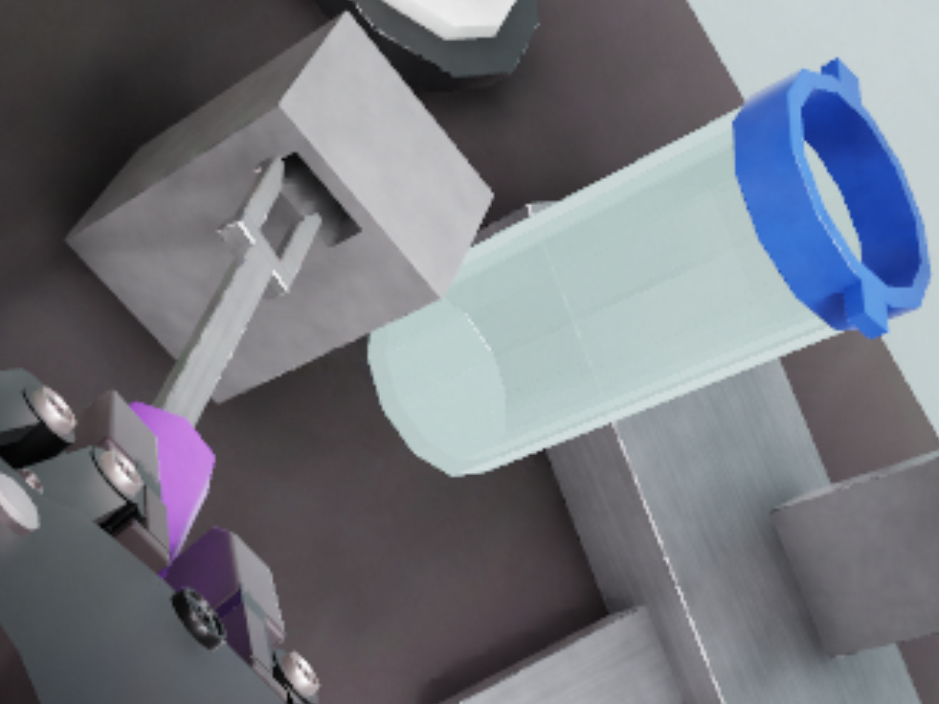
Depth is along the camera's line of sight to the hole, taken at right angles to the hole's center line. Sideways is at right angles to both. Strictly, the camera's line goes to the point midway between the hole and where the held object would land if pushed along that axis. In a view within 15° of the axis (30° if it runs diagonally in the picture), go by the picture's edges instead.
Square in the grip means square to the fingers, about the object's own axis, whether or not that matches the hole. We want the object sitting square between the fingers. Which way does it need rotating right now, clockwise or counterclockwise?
It needs rotating counterclockwise, by 6°.
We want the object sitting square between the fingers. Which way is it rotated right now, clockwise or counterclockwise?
Right now it's rotated clockwise, by 6°.
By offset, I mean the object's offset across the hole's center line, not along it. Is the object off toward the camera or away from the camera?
toward the camera
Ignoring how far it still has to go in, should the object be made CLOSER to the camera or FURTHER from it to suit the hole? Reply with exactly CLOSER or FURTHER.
FURTHER
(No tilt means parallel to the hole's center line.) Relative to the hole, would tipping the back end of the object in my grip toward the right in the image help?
No
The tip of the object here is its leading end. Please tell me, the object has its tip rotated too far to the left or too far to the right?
Too far to the left.
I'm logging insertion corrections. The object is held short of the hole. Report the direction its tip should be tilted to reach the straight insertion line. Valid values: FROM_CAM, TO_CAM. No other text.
TO_CAM
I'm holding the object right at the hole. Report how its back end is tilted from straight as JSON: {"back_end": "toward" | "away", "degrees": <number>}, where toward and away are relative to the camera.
{"back_end": "toward", "degrees": 8}
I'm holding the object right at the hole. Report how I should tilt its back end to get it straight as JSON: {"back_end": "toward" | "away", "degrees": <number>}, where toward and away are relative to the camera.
{"back_end": "away", "degrees": 8}
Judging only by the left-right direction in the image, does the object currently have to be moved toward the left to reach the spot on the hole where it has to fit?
No
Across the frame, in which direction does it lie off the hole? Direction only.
left
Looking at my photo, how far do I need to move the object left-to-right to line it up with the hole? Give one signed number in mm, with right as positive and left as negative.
+3.9 mm
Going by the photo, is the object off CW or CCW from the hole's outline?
It's off 8° CW.
